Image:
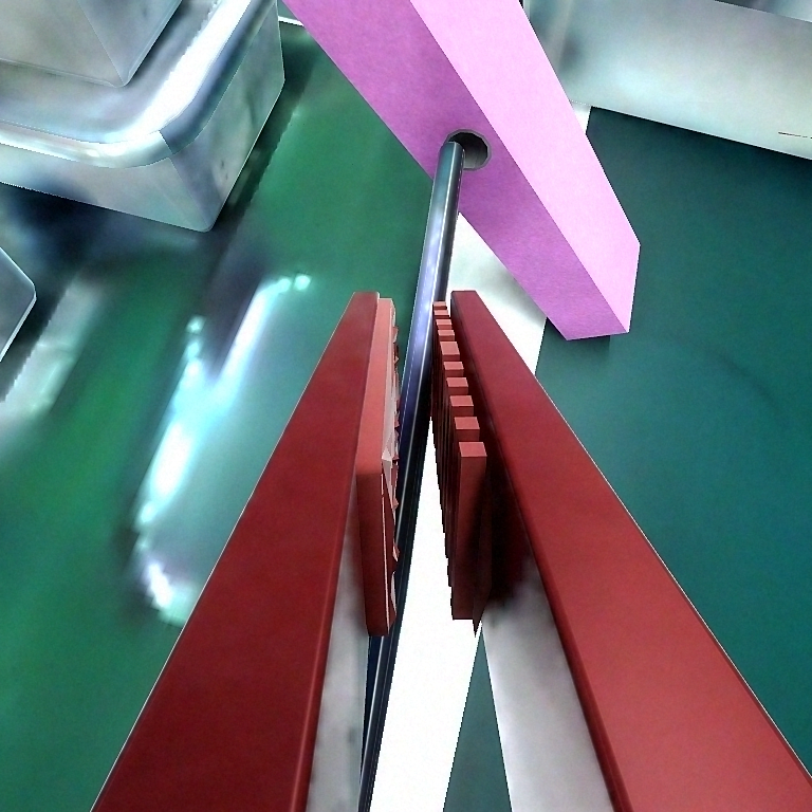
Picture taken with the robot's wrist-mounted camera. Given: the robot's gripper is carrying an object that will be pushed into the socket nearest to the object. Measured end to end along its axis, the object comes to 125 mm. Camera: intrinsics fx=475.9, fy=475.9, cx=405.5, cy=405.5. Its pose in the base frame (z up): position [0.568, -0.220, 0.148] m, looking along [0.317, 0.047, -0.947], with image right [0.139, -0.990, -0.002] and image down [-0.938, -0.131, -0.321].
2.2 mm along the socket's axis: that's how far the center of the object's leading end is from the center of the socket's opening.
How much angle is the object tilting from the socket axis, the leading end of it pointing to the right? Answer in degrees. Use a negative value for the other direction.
-6.6

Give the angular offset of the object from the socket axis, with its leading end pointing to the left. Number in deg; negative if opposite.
6.6

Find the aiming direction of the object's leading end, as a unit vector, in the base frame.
[1.00, 0.00, -0.01]
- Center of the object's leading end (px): (452, 149)

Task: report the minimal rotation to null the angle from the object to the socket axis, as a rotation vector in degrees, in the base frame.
[0, -1, -7]

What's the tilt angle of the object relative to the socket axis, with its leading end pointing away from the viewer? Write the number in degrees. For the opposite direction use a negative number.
1.4

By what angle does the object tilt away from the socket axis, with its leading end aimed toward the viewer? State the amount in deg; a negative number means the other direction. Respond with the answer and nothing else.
-1.4

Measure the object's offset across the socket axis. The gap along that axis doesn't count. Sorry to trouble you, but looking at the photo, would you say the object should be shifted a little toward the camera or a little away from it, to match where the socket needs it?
away

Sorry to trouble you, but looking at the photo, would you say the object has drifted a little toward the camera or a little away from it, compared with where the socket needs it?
toward
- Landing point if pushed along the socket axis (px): (454, 141)

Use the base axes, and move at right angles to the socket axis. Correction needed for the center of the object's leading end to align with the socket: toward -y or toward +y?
-y

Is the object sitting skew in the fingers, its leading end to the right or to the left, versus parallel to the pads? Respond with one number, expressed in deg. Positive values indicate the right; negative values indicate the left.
8.9
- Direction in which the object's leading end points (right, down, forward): [0.14, -0.93, 0.33]
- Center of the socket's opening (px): (467, 151)
